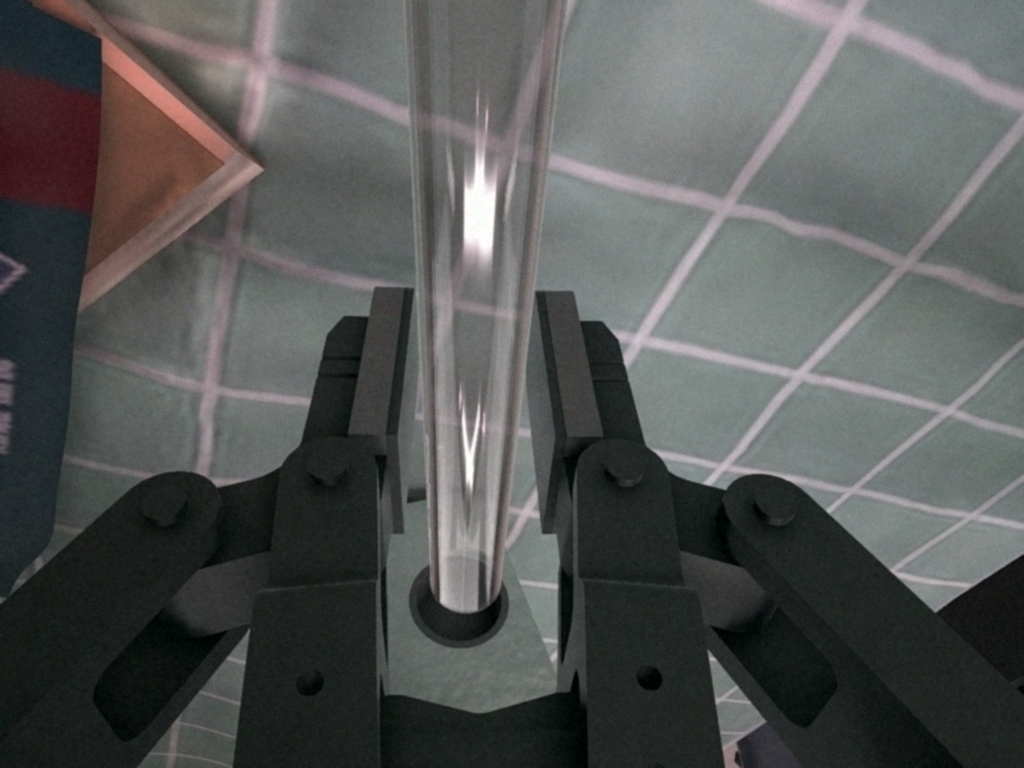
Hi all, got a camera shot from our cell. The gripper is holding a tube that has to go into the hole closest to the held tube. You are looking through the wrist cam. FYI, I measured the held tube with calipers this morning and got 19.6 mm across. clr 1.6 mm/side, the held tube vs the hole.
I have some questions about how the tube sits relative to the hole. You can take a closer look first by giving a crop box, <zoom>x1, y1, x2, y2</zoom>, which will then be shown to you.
<zoom>320, 410, 620, 710</zoom>
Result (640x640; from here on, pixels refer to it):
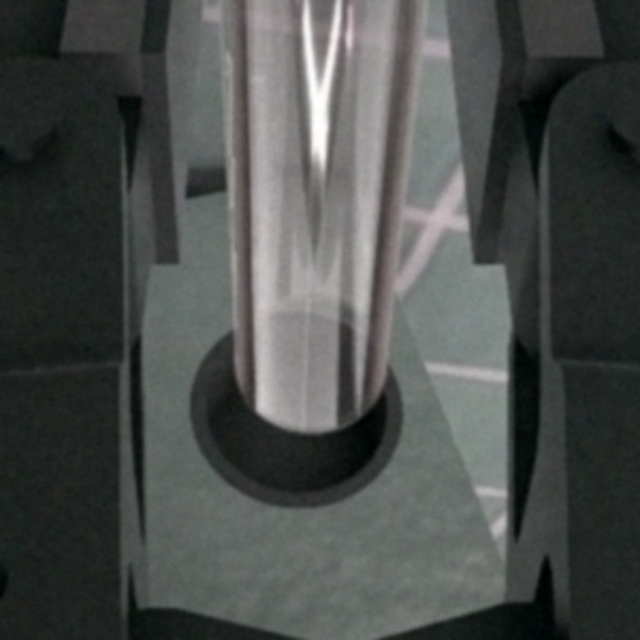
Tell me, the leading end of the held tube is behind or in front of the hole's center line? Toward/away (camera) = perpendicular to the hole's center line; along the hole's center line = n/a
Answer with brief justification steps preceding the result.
Leading end at (311, 362), hole at (297, 405)
Gap along the axis ≈ 2.7 mm
Pushed straight in, it lands at (308, 373)
Its miss has a component of 34.2 px away from the viewer
Scale that way ≈ 7.17 px/mm
Offset = 34.2 / 7.17 = 4.8 mm
Final answer: Behind
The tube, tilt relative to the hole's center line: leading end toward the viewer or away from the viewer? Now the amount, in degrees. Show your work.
If it were straight, the tube would be seen about 30° from end-on
It's seen about 25° from end-on
Its tail end leans 30 - 25 = 5° toward the viewer, so its leading end points away from the viewer
Final answer: 5° away
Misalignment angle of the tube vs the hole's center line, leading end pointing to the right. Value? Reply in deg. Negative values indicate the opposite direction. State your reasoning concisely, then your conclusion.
Leading end at (311, 362)
50 mm back along its center line: (318, 146)
If it were straight, that would be at (364, 120)
The difference has a component of 39.2 px to the left
At about 9.65 px/mm, that's 39.2 / 9.65 = 4.1 mm
Its tail end leans asin(4.1 / 50) = 5° that way, so its leading end points to the right
Final answer: 5
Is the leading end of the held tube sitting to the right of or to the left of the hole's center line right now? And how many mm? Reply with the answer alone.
0.5 mm right
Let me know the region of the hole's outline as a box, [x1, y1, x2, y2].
[206, 325, 386, 492]
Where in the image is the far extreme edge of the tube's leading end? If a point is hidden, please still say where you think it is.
(325, 293)
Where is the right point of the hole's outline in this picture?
(386, 425)
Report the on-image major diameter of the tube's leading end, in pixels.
155
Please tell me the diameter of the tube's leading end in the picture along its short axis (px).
144
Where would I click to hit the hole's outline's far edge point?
(314, 327)
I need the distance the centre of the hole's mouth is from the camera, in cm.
21.0 cm
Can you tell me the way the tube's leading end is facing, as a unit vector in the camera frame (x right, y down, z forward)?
[-0.06, 0.64, 0.76]
